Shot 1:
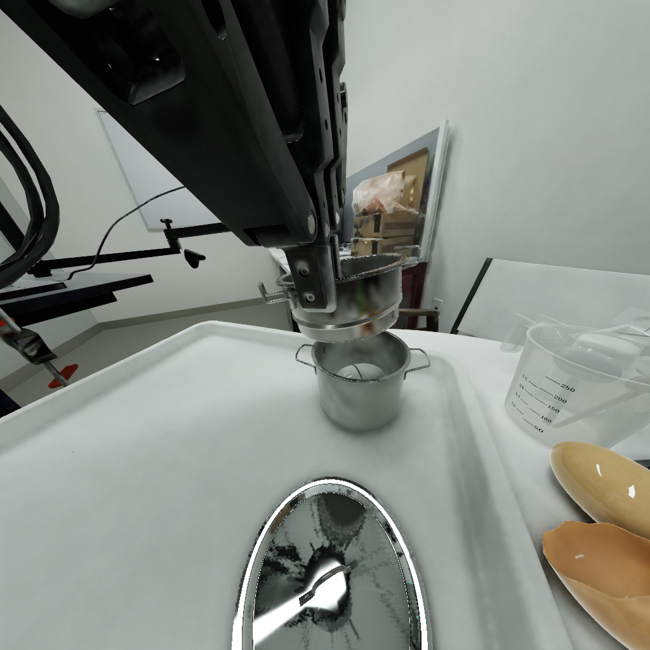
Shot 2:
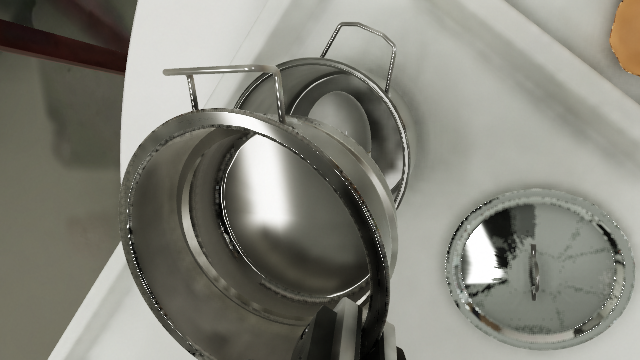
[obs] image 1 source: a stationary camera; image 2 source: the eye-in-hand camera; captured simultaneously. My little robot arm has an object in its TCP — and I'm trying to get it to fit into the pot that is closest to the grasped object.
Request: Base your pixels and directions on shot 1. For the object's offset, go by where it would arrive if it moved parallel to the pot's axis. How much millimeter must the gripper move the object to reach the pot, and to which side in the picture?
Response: 11 mm to the right
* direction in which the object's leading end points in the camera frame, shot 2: [0.38, -0.30, 0.87]
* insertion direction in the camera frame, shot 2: [0.31, -0.21, 0.93]
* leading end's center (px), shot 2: [300, 213]
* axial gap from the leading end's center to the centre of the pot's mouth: 38 mm
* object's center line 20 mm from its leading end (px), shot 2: [277, 233]
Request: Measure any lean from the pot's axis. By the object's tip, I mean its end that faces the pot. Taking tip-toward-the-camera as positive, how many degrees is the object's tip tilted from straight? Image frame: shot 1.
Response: 2 degrees
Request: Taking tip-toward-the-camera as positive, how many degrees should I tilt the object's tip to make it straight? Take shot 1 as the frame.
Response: -2 degrees
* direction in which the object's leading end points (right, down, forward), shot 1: [0.19, 0.90, 0.40]
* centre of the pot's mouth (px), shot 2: [310, 159]
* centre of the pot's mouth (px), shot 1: [359, 347]
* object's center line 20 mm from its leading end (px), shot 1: [343, 297]
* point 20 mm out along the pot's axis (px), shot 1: [359, 330]
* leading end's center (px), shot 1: [347, 320]
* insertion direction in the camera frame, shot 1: [0.06, 0.89, 0.45]
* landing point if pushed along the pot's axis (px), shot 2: [326, 192]
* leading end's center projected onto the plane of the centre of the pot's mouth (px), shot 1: [347, 355]
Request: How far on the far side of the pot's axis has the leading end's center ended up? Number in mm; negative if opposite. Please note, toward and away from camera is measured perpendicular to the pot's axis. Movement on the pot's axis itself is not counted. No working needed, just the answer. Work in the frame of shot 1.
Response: -14
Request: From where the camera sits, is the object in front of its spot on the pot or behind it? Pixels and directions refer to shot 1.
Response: in front
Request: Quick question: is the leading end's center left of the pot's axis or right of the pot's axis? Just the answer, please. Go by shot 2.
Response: right
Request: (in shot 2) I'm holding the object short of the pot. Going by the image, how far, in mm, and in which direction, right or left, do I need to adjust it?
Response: 8 mm, left
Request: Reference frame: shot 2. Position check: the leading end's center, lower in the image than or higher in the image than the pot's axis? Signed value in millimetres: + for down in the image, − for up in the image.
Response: 16
